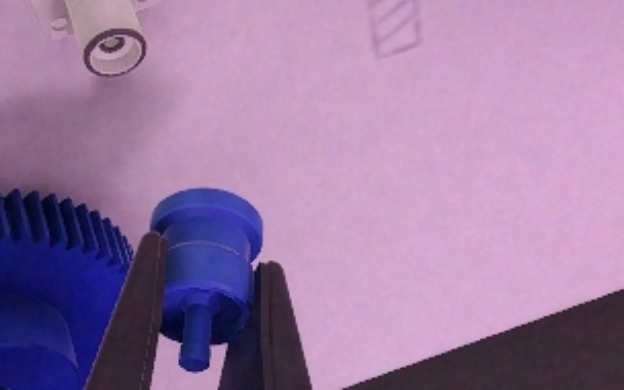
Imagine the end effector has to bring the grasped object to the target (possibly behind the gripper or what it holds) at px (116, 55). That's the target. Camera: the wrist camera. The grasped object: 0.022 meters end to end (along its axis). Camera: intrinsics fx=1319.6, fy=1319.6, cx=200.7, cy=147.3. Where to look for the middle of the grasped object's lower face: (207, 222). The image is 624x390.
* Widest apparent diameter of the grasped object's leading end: 113 px
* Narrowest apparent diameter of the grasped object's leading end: 73 px
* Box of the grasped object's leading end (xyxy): [150, 185, 263, 258]
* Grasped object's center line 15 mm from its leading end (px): (198, 315)
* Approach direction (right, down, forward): [-0.27, -0.73, 0.63]
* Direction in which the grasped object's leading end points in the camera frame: [0.07, -0.72, 0.69]
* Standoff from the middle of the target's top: 17.3 mm
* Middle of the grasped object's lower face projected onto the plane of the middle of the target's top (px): (172, 127)
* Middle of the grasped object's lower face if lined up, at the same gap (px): (149, 153)
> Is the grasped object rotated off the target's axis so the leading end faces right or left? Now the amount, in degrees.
19 degrees right
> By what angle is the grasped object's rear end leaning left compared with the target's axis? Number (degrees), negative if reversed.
19
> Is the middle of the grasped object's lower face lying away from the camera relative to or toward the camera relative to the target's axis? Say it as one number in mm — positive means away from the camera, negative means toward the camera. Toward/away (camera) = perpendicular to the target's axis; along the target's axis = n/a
17.3
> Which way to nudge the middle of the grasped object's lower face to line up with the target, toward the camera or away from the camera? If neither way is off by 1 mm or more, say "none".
Toward
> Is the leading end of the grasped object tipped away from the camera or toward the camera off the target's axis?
Away
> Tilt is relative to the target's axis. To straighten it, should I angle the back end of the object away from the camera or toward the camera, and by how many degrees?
Away from the camera, 7 degrees
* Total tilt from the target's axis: 20 degrees
